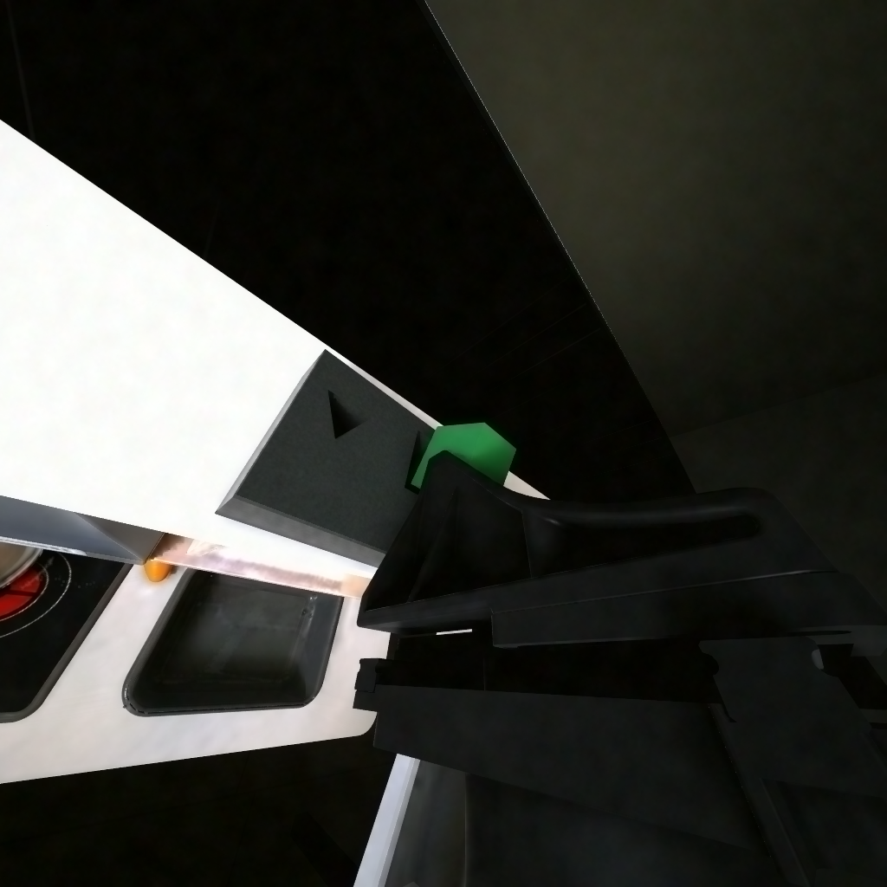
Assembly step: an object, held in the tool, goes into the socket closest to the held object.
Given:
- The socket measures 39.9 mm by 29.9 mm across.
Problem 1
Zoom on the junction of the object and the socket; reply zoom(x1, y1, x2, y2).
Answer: zoom(380, 390, 530, 540)
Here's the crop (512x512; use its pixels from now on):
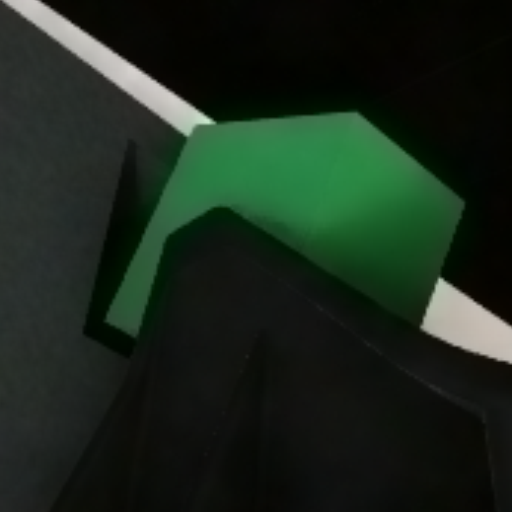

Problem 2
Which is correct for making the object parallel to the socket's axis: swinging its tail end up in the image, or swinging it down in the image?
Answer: up

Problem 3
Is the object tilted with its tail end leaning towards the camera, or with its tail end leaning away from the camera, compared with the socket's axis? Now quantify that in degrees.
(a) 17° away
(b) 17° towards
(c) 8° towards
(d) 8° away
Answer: b

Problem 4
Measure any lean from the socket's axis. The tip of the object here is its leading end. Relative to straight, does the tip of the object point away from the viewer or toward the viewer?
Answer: away
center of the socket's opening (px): x=171, y=269
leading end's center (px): x=207, y=255
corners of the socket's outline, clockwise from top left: x=129, y=137, x=241, y=217, x=215, y=406, x=82, y=333
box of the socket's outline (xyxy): [82, 137, 241, 406]
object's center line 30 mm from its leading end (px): x=327, y=267
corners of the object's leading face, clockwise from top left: x=194, y=124, x=297, y=198, x=220, y=383, x=103, y=321
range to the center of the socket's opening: 17.3 cm
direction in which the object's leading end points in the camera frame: [-0.59, 0.00, 0.81]
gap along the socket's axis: 8.8 mm
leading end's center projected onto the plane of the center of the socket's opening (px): x=172, y=270
